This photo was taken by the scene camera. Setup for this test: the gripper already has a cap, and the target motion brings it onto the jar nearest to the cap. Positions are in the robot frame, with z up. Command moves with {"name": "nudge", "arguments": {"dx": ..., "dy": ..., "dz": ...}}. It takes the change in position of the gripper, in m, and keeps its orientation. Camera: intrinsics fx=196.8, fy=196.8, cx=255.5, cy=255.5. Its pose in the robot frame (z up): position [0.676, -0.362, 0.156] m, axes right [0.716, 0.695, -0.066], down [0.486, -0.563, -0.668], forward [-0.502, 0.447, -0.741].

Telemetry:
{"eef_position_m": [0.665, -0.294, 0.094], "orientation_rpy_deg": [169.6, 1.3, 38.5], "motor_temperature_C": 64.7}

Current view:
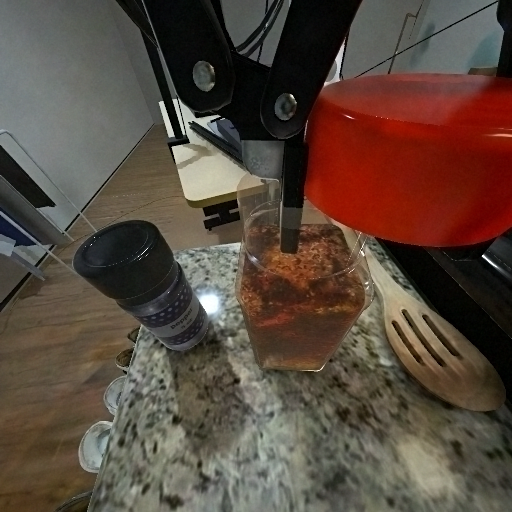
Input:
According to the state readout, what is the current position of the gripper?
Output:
[0.665, -0.294, 0.094]
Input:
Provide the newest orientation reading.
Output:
[169.6, 1.3, 38.5]
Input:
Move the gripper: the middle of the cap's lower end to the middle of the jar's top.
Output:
{"name": "nudge", "arguments": {"dx": -0.023, "dy": -0.011, "dz": -0.003}}
